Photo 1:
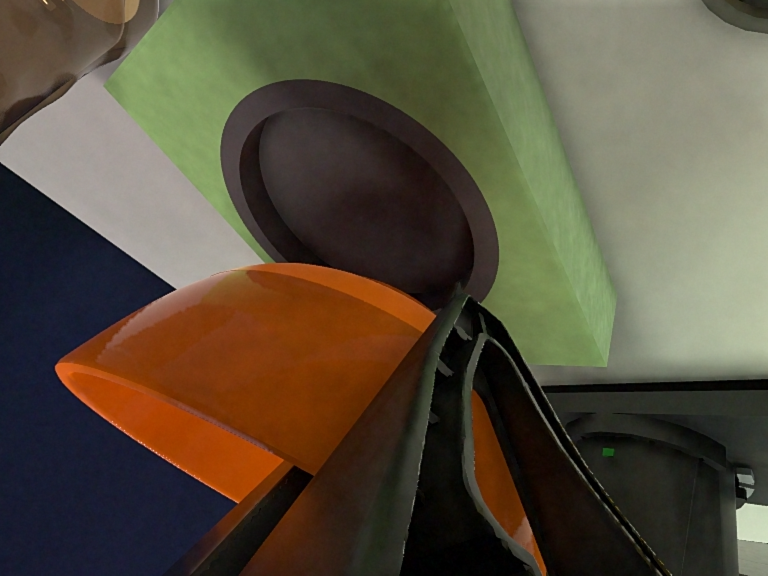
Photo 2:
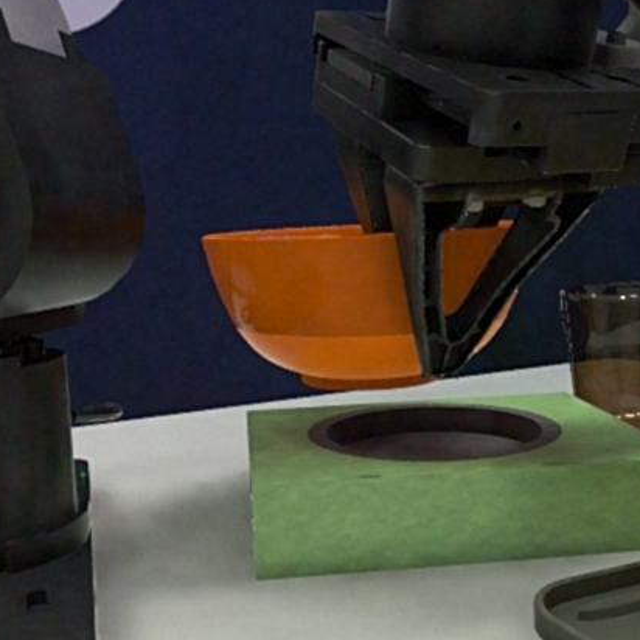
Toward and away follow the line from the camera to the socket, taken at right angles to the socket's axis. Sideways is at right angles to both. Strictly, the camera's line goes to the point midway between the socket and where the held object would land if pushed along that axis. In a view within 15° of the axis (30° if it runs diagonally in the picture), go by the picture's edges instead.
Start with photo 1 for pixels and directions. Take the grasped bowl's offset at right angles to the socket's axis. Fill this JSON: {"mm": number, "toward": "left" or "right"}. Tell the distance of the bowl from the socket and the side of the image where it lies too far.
{"mm": 24.9, "toward": "right"}
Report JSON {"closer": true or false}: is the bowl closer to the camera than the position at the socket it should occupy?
{"closer": false}
